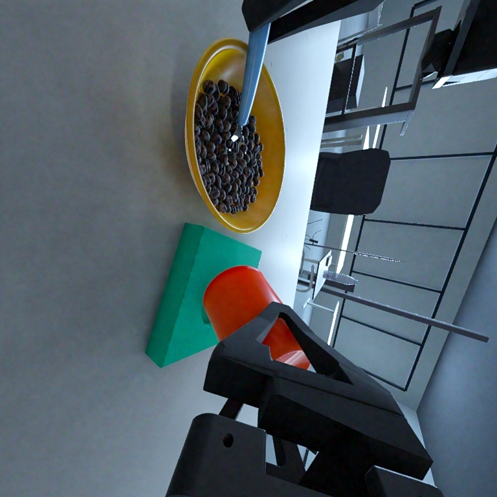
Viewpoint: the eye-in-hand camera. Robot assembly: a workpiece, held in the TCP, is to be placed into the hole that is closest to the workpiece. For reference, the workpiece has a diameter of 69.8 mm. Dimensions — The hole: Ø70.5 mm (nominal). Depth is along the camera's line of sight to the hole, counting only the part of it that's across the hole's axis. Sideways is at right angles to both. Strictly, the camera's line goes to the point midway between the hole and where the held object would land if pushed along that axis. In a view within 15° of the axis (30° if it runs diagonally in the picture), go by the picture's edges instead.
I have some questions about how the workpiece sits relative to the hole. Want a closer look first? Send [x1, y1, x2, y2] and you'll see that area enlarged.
[120, 190, 340, 410]
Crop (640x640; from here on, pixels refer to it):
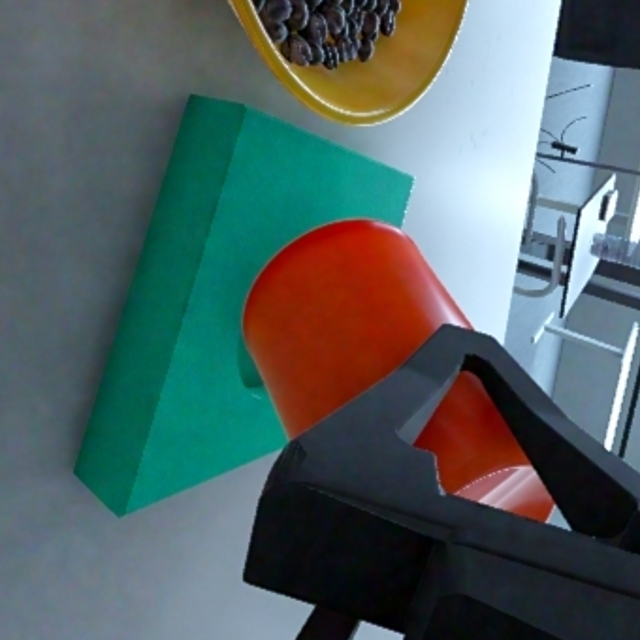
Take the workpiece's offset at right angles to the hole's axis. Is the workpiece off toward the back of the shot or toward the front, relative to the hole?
Toward the front
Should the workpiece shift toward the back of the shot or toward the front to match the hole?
Toward the back
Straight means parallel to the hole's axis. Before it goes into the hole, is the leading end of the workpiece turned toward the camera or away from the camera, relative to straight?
away
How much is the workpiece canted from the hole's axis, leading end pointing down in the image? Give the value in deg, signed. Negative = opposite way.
-25
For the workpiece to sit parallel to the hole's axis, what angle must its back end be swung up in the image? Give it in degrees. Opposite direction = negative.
25
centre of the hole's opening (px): (302,315)
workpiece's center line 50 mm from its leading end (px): (401,411)
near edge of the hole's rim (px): (252,294)
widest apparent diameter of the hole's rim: 178 px
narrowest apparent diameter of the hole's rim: 95 px
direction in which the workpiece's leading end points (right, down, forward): [-0.40, -0.39, 0.83]
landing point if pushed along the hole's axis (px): (285,279)
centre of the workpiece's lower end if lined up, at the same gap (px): (354,339)
